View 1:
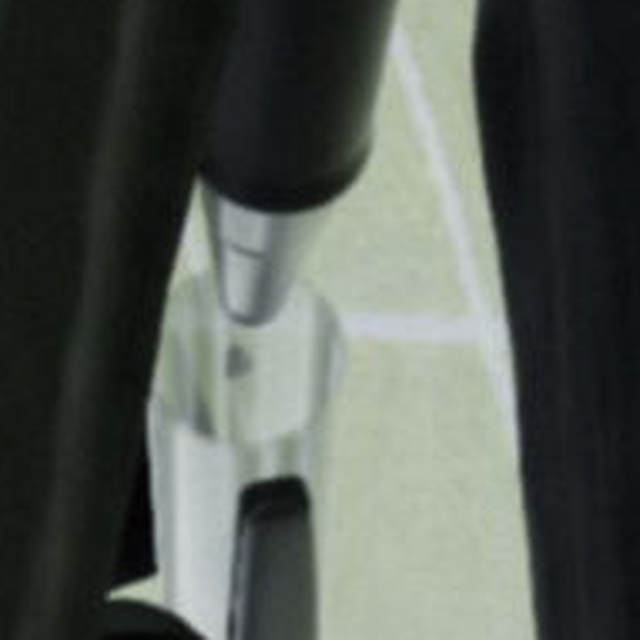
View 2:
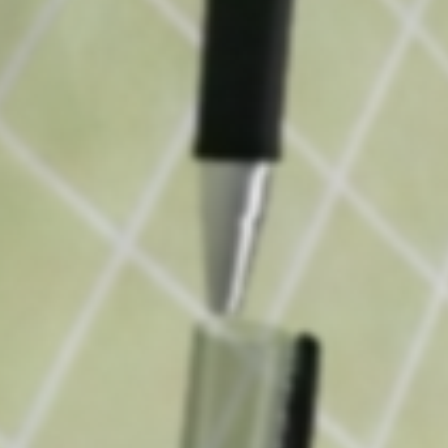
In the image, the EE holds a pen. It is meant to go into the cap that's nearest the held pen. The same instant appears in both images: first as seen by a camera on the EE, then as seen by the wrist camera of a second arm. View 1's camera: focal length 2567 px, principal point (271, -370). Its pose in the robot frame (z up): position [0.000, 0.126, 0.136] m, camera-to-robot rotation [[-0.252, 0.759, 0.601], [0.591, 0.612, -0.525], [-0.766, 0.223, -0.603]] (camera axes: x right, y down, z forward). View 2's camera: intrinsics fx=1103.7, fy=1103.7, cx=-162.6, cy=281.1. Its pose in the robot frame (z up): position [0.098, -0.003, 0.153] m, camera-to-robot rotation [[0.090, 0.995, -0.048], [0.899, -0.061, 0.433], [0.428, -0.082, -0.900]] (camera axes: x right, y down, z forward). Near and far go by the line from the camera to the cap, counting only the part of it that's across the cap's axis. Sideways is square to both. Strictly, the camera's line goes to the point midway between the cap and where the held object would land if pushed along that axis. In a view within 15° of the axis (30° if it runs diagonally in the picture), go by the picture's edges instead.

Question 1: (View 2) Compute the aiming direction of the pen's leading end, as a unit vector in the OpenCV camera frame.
[-0.03, 0.99, 0.15]

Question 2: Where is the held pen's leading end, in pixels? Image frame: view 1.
(250, 299)

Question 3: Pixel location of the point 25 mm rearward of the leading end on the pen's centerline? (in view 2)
(244, 61)

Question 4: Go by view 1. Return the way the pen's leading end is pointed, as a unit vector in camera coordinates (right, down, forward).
[-0.08, 0.67, 0.73]

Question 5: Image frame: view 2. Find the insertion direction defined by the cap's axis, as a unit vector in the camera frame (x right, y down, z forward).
[-0.04, 0.97, 0.22]

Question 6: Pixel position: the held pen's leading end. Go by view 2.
(223, 314)

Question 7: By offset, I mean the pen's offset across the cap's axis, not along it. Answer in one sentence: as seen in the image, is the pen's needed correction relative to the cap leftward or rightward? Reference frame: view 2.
Its needed correction is rightward.

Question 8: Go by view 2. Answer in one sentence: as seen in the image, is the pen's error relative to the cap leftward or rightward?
Its error is leftward.

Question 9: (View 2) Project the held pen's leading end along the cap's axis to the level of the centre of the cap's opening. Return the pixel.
(221, 328)

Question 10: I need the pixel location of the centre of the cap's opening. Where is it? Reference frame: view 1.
(245, 353)

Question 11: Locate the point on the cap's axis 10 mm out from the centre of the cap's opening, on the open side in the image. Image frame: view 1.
(246, 255)

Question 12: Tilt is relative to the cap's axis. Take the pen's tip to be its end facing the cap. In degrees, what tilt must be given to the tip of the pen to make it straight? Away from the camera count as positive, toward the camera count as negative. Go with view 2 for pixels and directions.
+4°

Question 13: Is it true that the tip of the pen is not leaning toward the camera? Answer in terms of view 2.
No

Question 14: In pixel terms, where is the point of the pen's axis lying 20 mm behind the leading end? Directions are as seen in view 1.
(285, 74)

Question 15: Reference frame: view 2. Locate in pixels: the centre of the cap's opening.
(242, 330)

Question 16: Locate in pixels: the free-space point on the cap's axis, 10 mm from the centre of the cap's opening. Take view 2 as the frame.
(255, 233)

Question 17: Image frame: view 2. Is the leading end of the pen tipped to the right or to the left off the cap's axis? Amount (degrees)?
Right, 2 degrees

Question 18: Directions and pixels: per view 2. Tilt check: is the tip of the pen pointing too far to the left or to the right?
right

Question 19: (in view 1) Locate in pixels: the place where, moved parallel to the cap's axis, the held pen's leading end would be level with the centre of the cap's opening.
(250, 313)

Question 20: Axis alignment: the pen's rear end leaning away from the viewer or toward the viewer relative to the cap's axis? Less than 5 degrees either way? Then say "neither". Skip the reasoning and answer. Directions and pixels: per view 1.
neither

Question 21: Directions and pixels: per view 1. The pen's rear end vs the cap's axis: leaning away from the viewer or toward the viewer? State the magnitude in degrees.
Away, 1 degree
